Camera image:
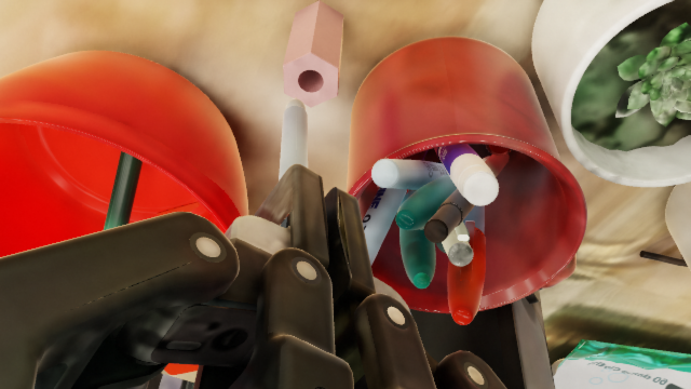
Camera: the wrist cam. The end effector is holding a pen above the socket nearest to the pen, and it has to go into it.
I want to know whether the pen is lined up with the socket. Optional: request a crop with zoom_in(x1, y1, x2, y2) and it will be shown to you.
zoom_in(250, 30, 380, 160)
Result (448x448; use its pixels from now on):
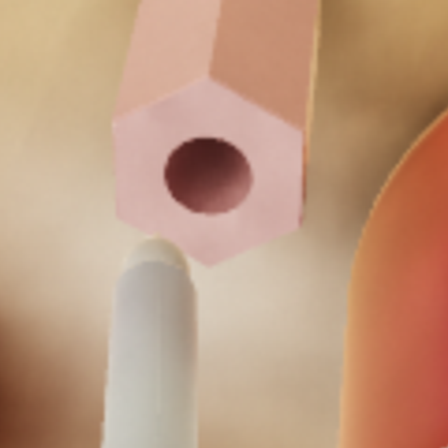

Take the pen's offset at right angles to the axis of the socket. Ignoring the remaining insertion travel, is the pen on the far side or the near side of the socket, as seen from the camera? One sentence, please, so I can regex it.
It is on the far side.

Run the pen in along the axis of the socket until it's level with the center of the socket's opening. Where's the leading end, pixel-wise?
[165, 188]

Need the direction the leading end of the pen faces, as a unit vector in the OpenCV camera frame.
[-0.06, -0.57, 0.82]

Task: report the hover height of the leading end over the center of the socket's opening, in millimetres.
9.1

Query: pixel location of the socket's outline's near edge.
[215, 137]

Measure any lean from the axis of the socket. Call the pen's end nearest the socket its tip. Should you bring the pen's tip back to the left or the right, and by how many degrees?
The right, 4°

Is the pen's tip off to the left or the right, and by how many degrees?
The left, 4°

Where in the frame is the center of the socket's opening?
[208, 176]

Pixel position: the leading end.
[156, 234]

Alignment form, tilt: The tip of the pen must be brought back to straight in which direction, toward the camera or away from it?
The tip must be brought back 7° toward the camera.
